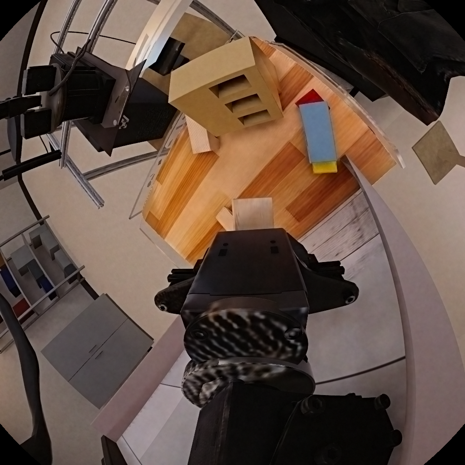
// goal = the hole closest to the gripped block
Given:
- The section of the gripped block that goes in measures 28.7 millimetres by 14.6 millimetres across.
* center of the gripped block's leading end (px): (251, 198)
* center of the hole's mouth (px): (244, 103)
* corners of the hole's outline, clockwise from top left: (224, 104), (256, 93), (263, 103), (232, 113)
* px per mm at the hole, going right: 1.1
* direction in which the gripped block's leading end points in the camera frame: [-0.07, -0.99, -0.07]
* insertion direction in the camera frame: [-0.08, -1.00, 0.06]
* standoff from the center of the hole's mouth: 90.4 mm
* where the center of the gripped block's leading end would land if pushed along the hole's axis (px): (240, 102)
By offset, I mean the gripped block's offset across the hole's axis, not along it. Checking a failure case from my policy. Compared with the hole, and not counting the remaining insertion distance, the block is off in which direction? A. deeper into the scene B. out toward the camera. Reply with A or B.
B
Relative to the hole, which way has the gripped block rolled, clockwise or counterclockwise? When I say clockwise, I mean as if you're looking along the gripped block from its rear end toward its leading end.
clockwise
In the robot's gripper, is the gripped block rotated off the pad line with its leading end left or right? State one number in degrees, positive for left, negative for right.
+0.3
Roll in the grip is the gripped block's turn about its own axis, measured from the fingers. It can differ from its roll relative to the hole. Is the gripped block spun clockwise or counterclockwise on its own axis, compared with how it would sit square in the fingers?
clockwise
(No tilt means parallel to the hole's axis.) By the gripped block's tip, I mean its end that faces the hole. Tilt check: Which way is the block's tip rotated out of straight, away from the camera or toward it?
The tip is rotated 7.3° toward the camera.
